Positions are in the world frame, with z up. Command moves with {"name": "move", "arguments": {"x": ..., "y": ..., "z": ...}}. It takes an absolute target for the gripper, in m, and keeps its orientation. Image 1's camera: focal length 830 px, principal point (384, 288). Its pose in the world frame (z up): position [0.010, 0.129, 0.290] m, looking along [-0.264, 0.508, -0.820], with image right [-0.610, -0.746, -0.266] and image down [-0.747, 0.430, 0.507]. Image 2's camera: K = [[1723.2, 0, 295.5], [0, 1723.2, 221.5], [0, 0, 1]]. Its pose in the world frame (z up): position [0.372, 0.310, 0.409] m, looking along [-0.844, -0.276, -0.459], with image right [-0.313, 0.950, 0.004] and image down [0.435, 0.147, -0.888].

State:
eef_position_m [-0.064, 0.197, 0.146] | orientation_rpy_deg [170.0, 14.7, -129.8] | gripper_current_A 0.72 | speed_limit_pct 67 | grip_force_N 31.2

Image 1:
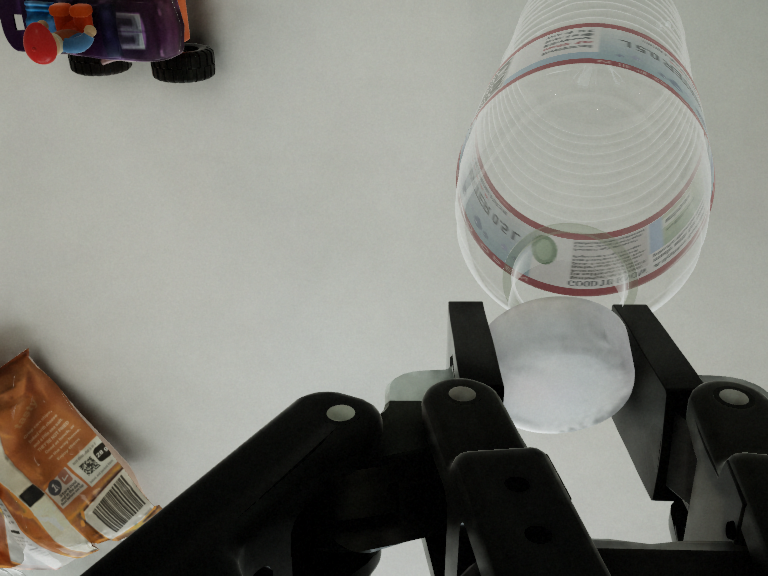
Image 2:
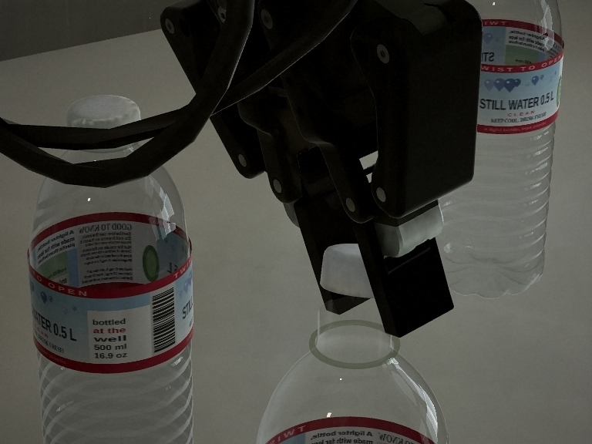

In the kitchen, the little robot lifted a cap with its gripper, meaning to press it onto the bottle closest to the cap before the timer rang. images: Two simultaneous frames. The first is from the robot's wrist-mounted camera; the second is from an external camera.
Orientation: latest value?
[170.0, 14.7, -129.8]
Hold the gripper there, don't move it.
{"name": "move", "arguments": {"x": -0.064, "y": 0.197, "z": 0.146}}
